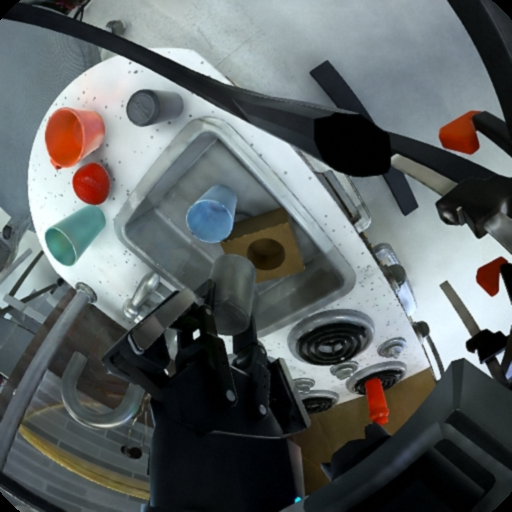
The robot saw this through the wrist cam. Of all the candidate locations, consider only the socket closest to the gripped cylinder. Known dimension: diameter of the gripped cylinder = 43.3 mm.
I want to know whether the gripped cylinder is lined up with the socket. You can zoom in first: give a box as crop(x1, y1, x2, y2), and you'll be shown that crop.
crop(140, 190, 320, 370)
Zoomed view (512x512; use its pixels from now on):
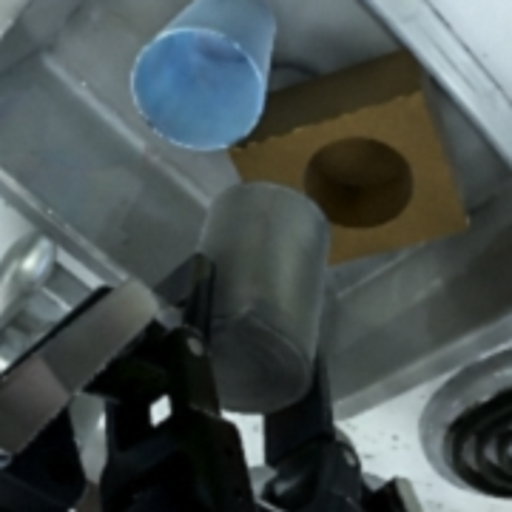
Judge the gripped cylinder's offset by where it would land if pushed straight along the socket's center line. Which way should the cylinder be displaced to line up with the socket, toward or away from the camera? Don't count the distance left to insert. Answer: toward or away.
away
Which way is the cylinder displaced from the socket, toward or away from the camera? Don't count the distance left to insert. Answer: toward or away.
toward
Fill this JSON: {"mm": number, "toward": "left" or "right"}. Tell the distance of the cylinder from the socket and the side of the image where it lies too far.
{"mm": 30.8, "toward": "left"}
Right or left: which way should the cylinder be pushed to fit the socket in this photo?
It should be pushed to the right.
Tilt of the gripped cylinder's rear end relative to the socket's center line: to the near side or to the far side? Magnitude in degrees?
far side, 0.6 degrees
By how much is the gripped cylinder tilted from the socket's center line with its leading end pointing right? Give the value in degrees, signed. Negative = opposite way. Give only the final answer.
0.1
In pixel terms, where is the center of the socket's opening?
(358, 185)
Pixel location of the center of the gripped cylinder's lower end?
(267, 232)
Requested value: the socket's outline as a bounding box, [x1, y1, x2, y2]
[302, 137, 413, 228]
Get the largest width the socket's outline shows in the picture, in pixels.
111 px
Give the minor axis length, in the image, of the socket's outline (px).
91 px
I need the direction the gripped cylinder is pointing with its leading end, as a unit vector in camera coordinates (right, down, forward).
[0.08, -0.58, 0.81]
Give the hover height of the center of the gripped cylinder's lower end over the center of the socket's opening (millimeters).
52.5 mm
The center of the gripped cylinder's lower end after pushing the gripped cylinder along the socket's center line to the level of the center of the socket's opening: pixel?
(286, 151)
